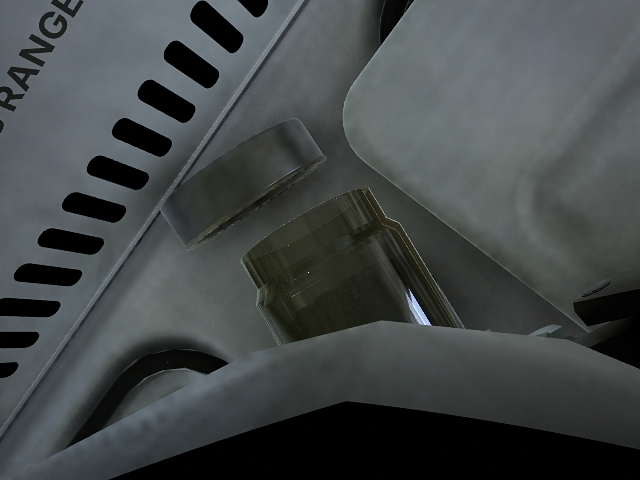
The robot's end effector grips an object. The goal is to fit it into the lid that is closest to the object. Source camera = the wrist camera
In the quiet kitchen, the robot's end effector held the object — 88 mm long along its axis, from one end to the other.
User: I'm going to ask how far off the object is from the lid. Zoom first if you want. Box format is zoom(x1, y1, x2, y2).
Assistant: zoom(140, 90, 410, 360)
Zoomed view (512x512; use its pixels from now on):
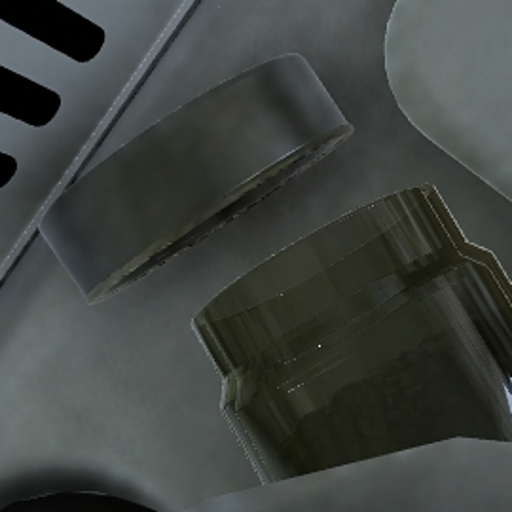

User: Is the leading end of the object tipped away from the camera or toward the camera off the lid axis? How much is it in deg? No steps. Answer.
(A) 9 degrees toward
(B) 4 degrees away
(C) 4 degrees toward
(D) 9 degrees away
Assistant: D

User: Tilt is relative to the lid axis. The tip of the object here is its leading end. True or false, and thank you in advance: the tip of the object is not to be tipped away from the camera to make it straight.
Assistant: True

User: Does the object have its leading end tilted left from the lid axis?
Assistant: no

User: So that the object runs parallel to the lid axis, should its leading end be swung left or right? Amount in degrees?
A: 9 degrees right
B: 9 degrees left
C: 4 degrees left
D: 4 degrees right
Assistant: C
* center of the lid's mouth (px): (221, 217)
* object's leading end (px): (312, 255)
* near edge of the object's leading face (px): (304, 233)
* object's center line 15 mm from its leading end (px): (364, 344)
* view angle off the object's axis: 82 degrees
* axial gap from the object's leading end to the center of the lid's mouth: 11.9 mm
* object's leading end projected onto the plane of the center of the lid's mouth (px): (266, 187)
